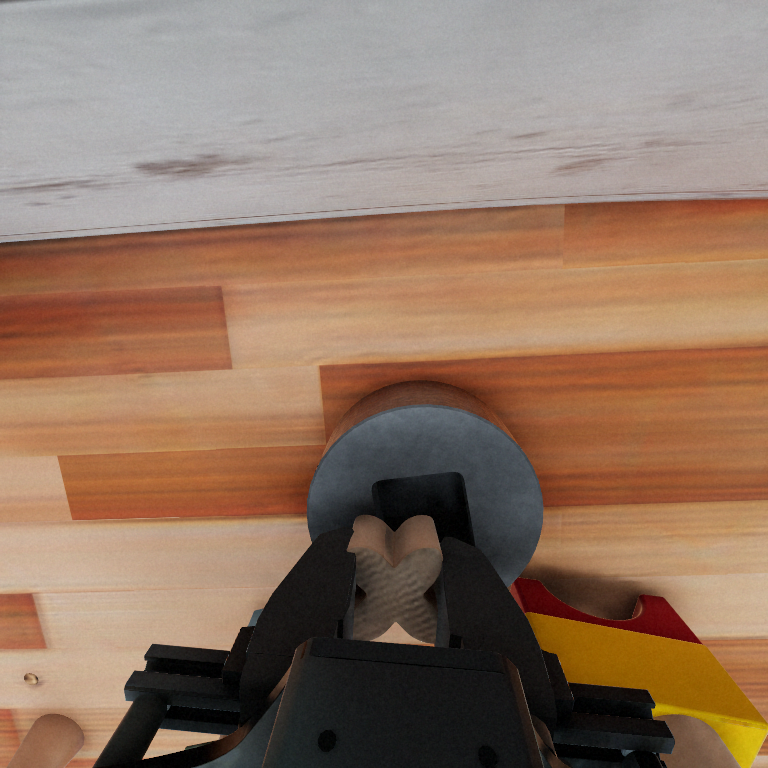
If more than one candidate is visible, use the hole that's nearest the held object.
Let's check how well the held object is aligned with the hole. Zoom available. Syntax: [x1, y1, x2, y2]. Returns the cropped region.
[270, 420, 540, 690]
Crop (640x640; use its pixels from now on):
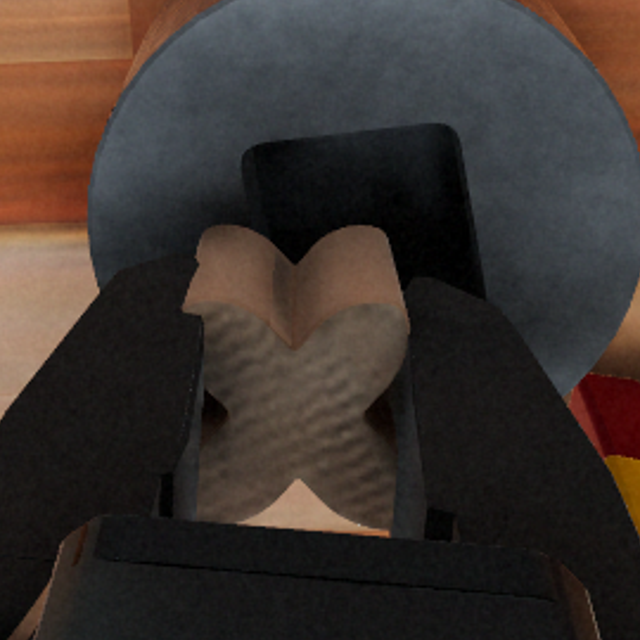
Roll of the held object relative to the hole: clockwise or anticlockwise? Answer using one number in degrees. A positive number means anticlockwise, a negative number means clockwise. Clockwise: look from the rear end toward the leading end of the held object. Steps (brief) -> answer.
Across its leading end, its midline runs from (201, 323) to (395, 319)
Matched to the hole, that would run from (202, 335) to (393, 306)
So it's rolled about 8° clockwise
Answer: -8
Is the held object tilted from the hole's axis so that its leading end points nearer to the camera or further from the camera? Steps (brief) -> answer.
Leading end at (298, 321)
20 mm back along its center line: (298, 395)
If it were straight, that would be at (296, 429)
The difference has a component of 31.4 px nearer to the camera
At about 7.75 px/mm, that's 31.4 / 7.75 = 4.1 mm
Its rear end leans asin(4.1 / 20) = 12° that way, so its leading end points further from the camera
Answer: Further
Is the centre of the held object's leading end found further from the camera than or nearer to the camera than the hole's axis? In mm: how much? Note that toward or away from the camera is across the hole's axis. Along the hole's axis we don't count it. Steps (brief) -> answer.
Leading end at (298, 321), hole at (364, 233)
Gap along the axis ≈ 3.2 mm
Pushed straight in, it lands at (298, 306)
Its miss has a component of 71.0 px further from the camera
Scale that way ≈ 6.79 px/mm
Offset = 71.0 / 6.79 = 10.5 mm
Answer: 10.5 mm further
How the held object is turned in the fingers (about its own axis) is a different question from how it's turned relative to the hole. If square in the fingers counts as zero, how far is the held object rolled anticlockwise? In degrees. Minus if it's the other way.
6
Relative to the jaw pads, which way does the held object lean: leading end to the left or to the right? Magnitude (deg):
1° left
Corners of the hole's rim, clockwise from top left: (235, 147), (460, 114), (489, 317), (275, 346)
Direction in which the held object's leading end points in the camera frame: [0.03, -0.03, 1.00]
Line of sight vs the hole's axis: 30°
